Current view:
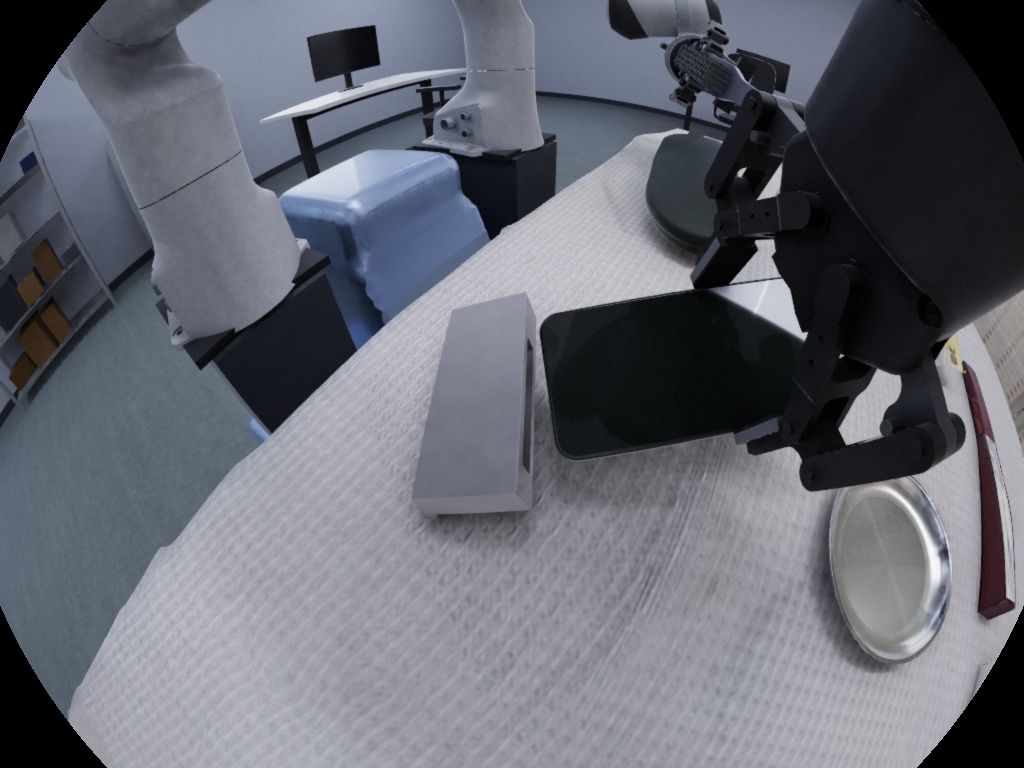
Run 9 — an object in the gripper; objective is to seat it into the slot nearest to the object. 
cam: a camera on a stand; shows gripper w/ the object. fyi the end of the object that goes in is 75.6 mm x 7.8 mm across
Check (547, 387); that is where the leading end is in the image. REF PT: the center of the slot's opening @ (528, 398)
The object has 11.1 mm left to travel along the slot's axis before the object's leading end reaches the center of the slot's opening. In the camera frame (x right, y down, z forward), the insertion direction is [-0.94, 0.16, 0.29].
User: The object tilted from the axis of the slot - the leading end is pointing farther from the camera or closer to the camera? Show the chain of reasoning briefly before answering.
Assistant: If it were straight, the object would be seen about 78° from end-on
It's seen about 84° from end-on
Its back end leans 84 - 78 = 6° farther from the camera, so its leading end points closer to the camera
Answer: closer

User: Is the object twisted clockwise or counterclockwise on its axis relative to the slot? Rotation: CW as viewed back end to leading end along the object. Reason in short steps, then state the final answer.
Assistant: Across its leading end, its midline runs from (538, 327) to (556, 453)
Matched to the slot, that would run from (543, 340) to (552, 444)
So it's rolled about 22° counterclockwise
Answer: counterclockwise

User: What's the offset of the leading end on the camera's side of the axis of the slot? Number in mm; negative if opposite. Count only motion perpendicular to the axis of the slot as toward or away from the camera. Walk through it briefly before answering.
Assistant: Leading end at (547, 387), slot at (528, 398)
Gap along the axis ≈ 11.1 mm
Pushed straight in, it lands at (525, 390)
Its miss has a component of 1.5 px closer to the camera
Scale that way ≈ 0.51 px/mm
Offset = 1.5 / 0.51 = 2.9 mm
Answer: 2.9

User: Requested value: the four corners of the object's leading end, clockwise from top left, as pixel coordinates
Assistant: (537, 324), (539, 330), (557, 453), (555, 452)

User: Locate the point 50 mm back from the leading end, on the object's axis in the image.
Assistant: (648, 369)

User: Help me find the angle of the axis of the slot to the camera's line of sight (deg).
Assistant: 75°

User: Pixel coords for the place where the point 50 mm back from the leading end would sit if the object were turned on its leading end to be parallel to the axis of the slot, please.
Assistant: (649, 370)

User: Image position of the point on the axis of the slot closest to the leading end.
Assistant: (550, 395)
